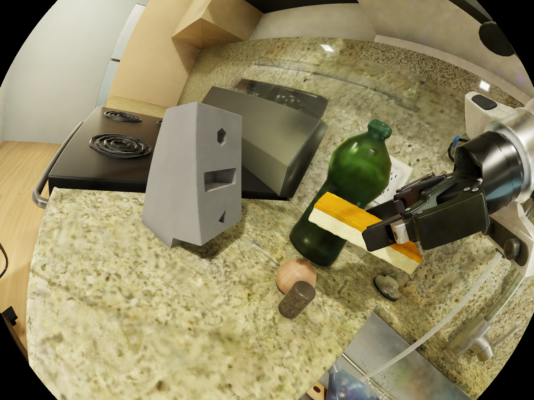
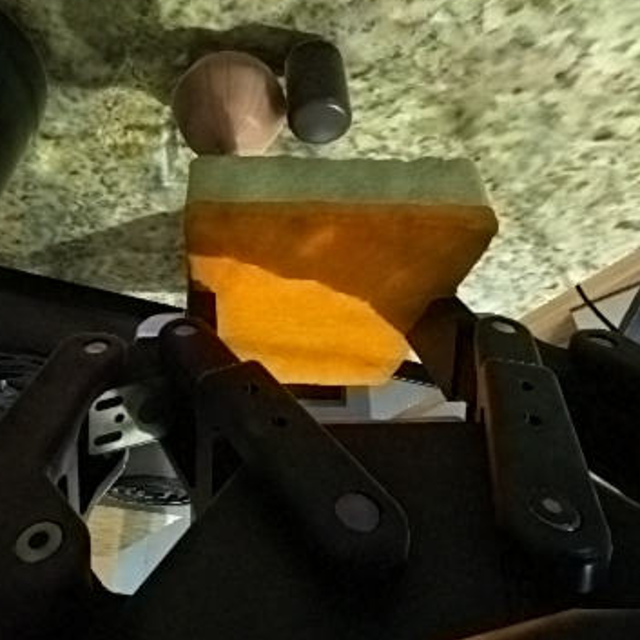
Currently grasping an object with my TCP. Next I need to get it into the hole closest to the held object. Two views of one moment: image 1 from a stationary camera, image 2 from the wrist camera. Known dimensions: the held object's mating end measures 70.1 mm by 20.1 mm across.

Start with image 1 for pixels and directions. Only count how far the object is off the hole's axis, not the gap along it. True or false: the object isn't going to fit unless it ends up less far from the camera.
False
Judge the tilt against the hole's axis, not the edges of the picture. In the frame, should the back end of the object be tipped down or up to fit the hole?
up
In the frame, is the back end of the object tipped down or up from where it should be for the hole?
down
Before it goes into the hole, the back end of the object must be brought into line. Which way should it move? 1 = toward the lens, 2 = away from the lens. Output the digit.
2
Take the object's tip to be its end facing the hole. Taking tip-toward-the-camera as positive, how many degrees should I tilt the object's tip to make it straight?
2 degrees
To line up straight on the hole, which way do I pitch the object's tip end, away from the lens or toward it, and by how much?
Toward the lens, 2°
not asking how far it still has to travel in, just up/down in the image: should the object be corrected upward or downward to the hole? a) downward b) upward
b
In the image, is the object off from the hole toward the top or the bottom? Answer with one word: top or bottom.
bottom
